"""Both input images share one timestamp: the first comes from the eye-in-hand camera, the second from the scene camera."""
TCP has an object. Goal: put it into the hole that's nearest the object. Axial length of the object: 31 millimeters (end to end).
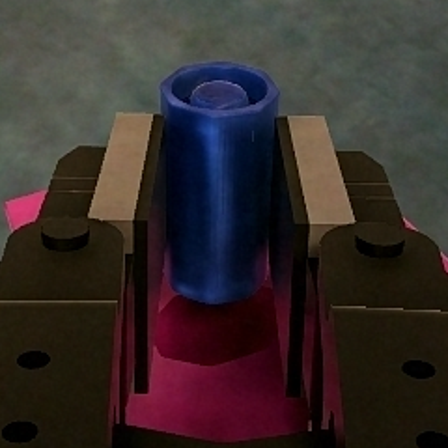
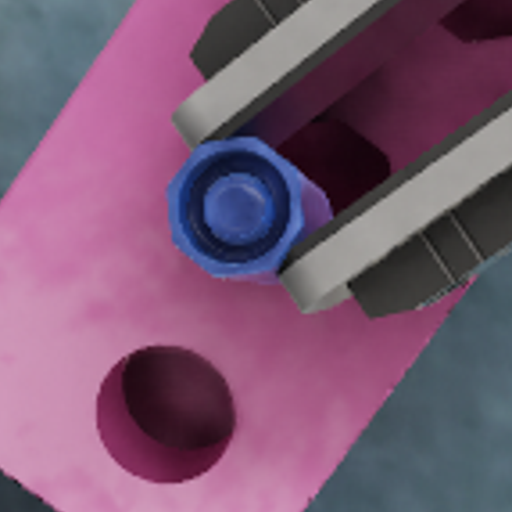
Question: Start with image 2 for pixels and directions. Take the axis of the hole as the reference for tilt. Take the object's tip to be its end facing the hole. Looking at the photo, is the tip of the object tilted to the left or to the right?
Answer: To the right.
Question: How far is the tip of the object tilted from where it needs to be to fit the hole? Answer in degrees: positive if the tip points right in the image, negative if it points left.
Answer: +3°
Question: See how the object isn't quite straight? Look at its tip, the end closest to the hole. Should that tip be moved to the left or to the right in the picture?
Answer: Left
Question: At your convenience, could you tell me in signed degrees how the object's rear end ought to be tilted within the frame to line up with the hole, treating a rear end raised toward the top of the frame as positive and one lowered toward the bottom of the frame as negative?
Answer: -11°
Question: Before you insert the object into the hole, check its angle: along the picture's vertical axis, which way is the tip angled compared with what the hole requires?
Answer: Down
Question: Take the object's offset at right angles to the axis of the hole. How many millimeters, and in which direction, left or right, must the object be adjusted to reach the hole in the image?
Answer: 5.6 mm, right
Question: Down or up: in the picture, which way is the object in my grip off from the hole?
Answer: down
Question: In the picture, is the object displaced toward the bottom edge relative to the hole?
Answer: Yes
